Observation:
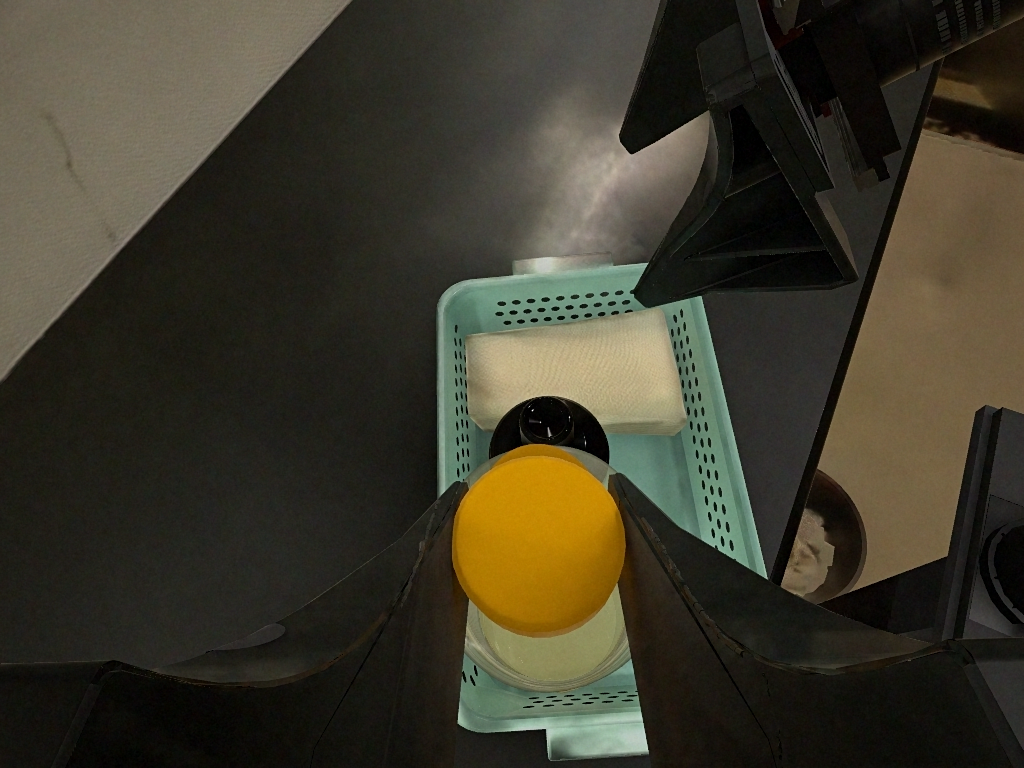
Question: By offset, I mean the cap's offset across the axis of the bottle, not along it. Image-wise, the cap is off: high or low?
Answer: Low
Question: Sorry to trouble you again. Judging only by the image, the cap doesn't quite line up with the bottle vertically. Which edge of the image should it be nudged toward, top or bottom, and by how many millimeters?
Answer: Top, 17.6 mm
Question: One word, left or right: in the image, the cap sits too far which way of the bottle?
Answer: right
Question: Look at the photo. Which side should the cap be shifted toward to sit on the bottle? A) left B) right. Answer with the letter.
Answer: A
